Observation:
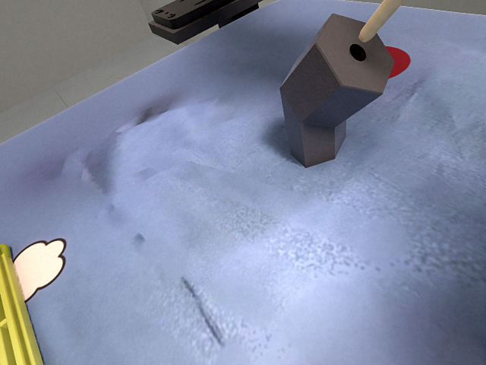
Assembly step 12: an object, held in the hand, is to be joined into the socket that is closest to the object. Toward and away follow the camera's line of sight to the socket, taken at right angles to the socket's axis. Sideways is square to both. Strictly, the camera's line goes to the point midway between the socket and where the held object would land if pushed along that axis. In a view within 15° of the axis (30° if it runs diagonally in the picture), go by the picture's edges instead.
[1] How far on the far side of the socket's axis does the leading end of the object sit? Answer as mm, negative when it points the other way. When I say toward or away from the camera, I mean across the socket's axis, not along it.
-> -2.1
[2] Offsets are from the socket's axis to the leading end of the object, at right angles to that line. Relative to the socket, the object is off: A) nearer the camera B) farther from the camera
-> A
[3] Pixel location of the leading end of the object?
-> [362, 38]
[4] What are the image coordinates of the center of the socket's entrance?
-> [357, 52]
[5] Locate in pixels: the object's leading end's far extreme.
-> [365, 35]
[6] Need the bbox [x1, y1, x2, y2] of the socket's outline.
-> [349, 43, 366, 61]
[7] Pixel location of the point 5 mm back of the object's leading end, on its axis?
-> [374, 24]
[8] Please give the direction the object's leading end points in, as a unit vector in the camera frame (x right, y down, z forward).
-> [-0.27, 0.33, 0.91]
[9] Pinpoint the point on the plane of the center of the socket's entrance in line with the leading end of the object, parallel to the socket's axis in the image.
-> [350, 51]
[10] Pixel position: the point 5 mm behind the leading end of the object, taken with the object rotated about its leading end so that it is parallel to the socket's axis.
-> [375, 26]
